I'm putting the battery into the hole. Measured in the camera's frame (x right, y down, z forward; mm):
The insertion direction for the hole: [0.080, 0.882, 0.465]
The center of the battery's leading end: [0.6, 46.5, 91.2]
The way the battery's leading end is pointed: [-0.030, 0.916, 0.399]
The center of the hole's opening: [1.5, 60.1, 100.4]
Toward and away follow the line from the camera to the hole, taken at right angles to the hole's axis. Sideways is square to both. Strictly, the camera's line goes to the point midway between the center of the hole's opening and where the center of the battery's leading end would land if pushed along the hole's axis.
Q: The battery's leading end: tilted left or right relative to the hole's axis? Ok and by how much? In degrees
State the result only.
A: 7 deg left

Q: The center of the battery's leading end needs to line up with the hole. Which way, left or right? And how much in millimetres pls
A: 0.2 mm left

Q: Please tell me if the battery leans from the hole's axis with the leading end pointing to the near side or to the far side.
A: Near side
